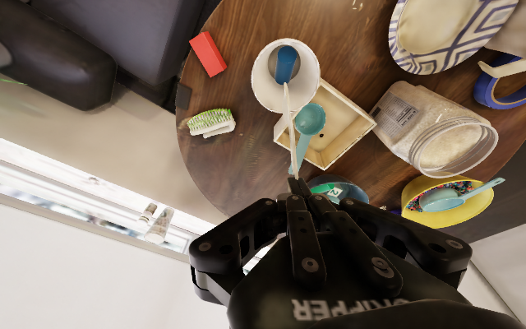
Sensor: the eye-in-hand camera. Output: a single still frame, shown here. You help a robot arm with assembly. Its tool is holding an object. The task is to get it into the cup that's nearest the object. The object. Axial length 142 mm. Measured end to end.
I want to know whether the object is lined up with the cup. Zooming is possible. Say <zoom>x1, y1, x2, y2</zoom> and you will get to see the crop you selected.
<zoom>200, 10, 360, 170</zoom>
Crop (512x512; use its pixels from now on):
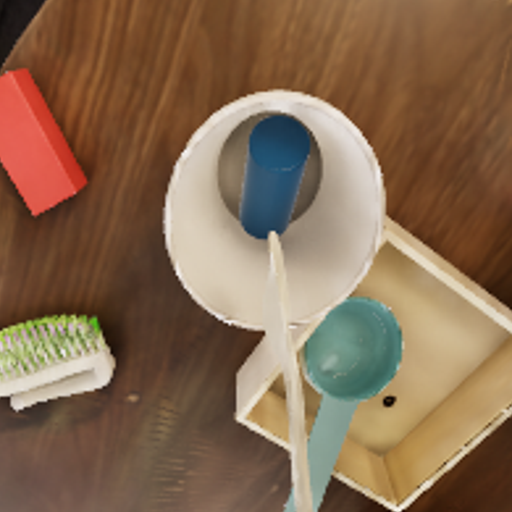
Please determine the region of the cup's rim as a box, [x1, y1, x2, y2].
[170, 101, 378, 325]
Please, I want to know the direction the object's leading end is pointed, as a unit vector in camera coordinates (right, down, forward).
[-0.02, -0.87, 0.49]
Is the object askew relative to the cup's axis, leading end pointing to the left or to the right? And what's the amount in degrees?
5.0° left
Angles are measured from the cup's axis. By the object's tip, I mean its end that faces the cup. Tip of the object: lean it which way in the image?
Right
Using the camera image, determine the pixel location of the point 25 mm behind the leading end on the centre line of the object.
[280, 296]
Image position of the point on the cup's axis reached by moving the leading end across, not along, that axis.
[272, 239]
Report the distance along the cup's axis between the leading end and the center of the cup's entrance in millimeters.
Can't tell exactly when looking along the axis: probably 12 to 40 mm. A look from the side would help.
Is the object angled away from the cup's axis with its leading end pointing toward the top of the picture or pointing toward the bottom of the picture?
up
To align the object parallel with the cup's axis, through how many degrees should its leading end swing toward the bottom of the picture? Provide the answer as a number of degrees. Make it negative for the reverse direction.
22.4
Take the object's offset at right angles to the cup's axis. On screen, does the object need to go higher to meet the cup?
Yes
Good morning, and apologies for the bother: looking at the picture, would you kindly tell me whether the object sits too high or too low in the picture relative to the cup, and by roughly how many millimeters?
Too low, by 3.8 mm
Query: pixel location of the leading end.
[274, 249]
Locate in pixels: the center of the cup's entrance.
[271, 225]
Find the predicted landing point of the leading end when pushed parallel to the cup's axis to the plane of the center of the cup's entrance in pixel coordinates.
[273, 235]
